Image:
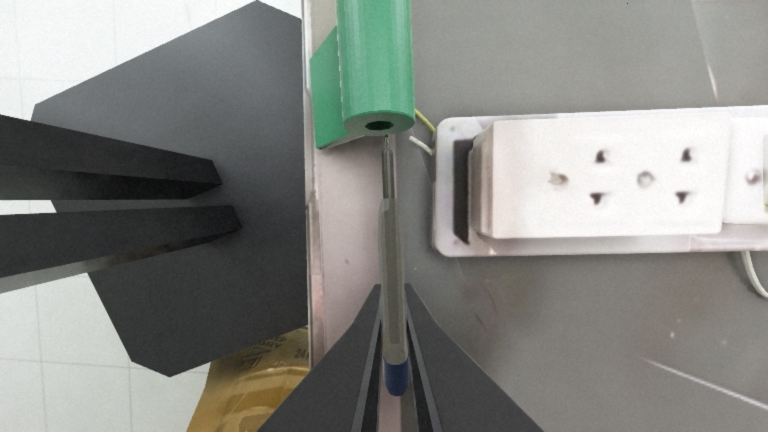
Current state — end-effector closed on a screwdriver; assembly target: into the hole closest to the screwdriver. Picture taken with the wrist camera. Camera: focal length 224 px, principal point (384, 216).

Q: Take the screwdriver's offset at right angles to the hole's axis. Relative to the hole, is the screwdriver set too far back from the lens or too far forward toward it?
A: Too far back from the lens, 3 mm.

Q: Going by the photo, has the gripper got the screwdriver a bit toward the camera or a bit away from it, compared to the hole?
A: A bit away from the camera, 3 mm.
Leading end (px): (386, 132)
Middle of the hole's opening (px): (379, 125)
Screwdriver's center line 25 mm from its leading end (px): (388, 187)
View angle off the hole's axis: 72.5°
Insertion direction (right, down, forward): [-0.05, -1.00, -0.08]
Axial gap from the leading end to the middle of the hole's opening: 2 mm
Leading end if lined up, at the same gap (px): (379, 130)
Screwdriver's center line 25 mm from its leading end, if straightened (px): (389, 187)
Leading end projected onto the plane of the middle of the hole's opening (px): (386, 127)
